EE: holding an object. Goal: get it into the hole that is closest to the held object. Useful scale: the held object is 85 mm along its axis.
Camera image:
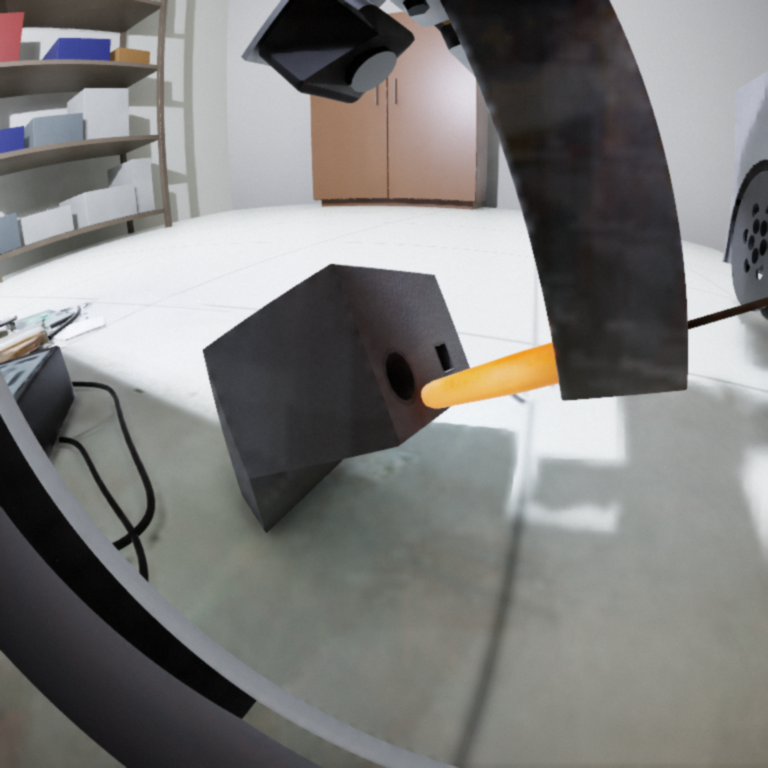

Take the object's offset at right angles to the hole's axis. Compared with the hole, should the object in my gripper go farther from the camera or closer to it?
It should go closer to the camera.

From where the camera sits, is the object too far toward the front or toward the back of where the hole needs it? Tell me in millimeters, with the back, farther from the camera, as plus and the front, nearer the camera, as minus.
+6.6 mm

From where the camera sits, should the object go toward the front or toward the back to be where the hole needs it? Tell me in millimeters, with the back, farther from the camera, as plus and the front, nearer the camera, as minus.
-6.6 mm

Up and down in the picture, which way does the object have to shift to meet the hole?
Up

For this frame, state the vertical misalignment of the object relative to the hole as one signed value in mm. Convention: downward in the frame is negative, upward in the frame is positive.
-6.8 mm

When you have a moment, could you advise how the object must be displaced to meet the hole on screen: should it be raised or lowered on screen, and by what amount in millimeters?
Raised, 6.8 mm

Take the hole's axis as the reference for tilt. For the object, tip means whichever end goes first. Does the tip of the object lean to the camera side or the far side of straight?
It leans to the far side, by 4°.

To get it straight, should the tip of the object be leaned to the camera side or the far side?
Lean it 4° to the camera side.

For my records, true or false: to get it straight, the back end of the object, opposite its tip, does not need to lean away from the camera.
False

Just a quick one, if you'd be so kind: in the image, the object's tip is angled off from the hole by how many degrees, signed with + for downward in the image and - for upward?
-2°

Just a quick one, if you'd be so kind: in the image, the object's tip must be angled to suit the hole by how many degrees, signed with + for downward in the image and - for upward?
+2°

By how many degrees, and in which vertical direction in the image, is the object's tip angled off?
2° up
